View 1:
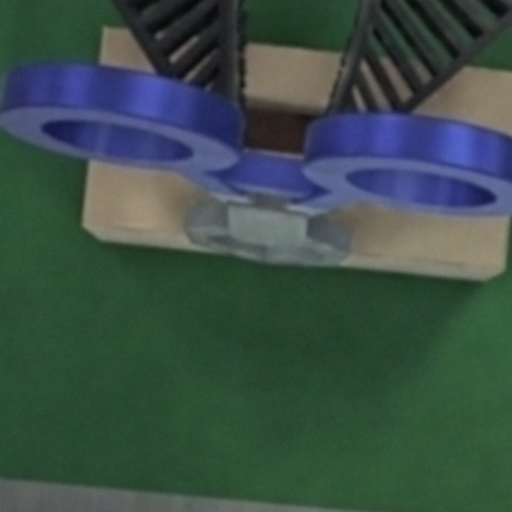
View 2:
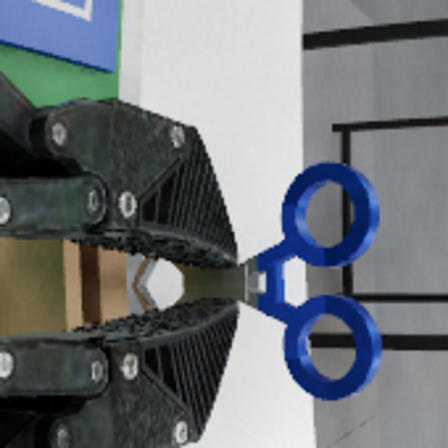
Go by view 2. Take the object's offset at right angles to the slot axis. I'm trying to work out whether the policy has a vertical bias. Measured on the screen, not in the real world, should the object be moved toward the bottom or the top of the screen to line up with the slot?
Top
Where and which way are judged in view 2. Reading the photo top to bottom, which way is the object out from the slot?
Toward the bottom
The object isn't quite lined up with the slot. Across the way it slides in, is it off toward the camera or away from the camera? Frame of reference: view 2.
away
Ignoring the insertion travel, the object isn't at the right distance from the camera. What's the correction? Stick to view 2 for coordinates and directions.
Bring it closer to the camera.
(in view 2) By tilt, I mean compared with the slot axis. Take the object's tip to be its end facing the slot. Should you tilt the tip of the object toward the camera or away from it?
toward
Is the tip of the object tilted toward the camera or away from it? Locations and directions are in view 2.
away
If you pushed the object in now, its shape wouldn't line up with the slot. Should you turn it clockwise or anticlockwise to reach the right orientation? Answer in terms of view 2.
Turn it anticlockwise.
